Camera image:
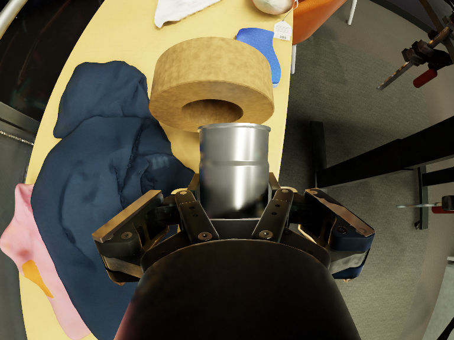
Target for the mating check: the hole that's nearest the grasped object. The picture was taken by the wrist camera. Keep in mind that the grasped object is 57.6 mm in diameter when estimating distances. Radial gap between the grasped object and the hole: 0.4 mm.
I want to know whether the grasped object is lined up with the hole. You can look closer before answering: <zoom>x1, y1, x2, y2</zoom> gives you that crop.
<zoom>120, 20, 380, 280</zoom>
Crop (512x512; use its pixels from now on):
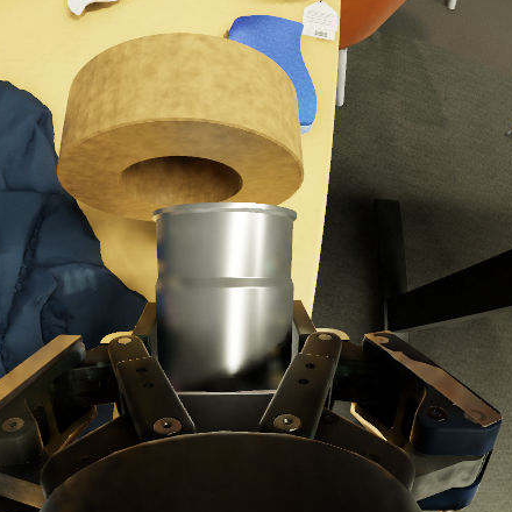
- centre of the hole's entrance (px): [180, 184]
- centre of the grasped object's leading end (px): [224, 214]
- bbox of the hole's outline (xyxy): [117, 155, 243, 206]
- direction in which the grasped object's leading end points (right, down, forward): [0.00, -1.00, -0.05]
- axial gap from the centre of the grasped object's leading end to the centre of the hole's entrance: 23.2 mm
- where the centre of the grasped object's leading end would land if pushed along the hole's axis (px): [223, 162]
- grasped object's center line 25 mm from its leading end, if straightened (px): [225, 275]
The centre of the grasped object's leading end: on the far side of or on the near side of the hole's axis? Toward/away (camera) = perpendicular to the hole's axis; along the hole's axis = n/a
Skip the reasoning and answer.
near side
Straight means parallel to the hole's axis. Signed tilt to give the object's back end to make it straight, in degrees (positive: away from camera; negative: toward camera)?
-11.8°
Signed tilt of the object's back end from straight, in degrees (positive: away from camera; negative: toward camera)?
+11.8°
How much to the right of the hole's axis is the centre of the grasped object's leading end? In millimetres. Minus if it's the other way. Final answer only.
19.1
